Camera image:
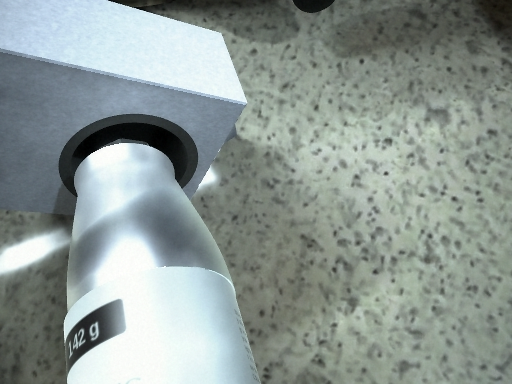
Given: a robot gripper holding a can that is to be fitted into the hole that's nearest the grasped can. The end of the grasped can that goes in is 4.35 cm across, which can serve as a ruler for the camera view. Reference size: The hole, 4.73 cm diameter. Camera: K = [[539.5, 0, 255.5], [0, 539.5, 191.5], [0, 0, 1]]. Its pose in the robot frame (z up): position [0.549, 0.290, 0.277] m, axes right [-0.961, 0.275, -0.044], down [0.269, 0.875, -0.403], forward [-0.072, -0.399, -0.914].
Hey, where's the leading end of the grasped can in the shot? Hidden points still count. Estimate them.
(124, 162)

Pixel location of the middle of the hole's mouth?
(130, 166)

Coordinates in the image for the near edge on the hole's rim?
(124, 122)

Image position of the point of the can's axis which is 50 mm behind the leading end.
(143, 269)

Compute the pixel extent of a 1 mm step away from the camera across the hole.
1.7

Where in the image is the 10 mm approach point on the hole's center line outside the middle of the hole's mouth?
(133, 184)

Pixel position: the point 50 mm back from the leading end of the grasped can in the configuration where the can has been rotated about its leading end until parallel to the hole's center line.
(140, 270)

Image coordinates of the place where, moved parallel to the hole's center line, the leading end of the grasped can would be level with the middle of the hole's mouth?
(123, 156)

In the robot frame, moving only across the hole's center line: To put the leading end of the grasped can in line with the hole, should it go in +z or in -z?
-z

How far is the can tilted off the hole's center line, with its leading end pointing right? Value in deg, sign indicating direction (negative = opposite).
-1

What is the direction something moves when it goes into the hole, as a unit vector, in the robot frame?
[0.00, -0.97, -0.23]

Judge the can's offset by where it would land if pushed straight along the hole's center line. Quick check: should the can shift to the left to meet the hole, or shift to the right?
It should shift to the right.

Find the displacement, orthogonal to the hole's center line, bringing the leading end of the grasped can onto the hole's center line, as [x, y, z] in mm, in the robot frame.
[-1.0, 1.5, -6.3]

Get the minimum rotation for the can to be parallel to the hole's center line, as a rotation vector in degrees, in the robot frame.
[0, 0, -1]

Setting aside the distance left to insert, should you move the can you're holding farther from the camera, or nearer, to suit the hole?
Farther

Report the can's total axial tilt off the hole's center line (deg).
1°
